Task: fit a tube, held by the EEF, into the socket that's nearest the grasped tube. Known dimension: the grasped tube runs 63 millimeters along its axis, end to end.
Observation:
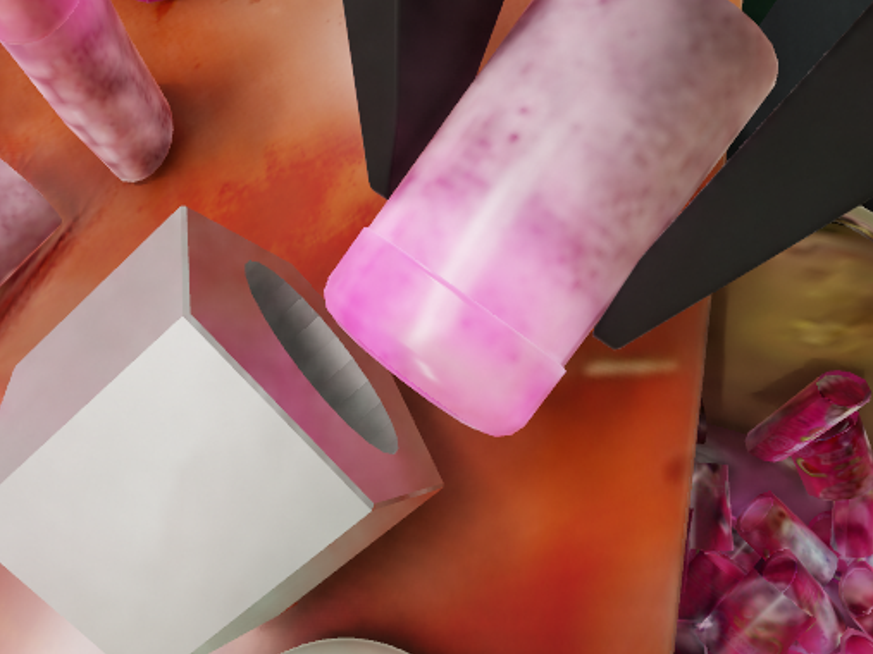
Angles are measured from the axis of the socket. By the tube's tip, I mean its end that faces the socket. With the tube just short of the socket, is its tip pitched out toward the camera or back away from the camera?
Out toward the camera
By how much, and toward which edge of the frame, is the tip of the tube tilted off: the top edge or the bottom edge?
14° toward the bottom edge
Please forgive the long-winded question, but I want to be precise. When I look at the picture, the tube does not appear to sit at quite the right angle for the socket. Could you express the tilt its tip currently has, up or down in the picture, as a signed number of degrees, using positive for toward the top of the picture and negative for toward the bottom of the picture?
-14°
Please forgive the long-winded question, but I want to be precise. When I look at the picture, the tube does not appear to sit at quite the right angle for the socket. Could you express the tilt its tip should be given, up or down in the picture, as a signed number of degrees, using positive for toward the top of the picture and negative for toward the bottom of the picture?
+14°
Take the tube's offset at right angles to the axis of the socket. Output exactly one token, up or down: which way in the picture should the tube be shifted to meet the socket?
up
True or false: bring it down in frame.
False
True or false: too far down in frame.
True
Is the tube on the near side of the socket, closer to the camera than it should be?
Yes
